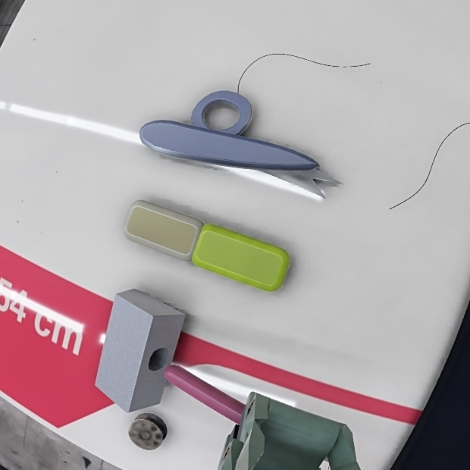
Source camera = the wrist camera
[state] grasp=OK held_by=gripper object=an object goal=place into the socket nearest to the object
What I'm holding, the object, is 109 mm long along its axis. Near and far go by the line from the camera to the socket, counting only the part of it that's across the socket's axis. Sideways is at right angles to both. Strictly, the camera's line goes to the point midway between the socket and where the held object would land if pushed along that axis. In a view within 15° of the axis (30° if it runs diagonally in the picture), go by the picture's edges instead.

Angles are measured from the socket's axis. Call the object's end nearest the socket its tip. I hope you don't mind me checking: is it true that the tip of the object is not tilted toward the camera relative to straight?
No

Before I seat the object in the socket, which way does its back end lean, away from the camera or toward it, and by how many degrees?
Away from the camera, by 8 degrees.

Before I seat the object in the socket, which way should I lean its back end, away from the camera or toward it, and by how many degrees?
Toward the camera, by 8 degrees.

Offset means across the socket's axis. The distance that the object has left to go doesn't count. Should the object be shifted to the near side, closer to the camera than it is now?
No

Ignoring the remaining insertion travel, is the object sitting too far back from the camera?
No.

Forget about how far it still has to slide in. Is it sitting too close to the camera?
Yes
